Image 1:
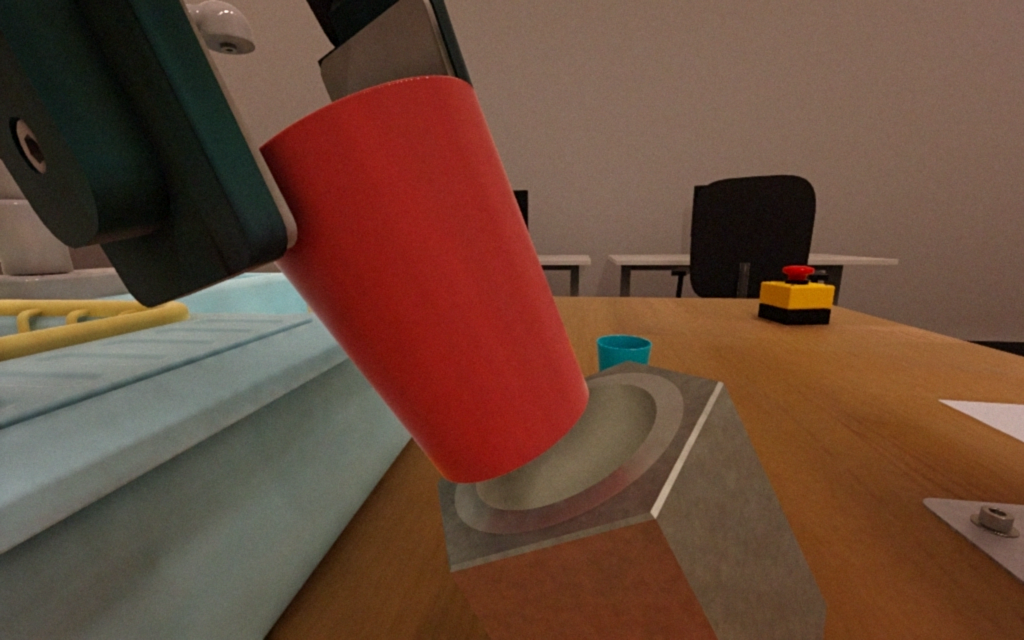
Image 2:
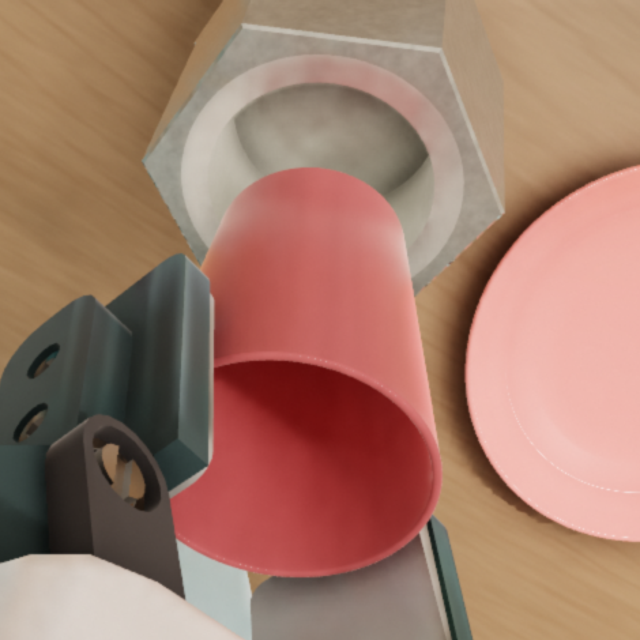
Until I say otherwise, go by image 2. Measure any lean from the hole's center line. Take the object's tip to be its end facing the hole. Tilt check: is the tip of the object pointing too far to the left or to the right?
left

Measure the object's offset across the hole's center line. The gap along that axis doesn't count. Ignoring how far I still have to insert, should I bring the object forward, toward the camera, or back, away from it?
I should bring it forward.

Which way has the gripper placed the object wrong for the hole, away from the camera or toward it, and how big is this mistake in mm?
Away from the camera, 7.0 mm.
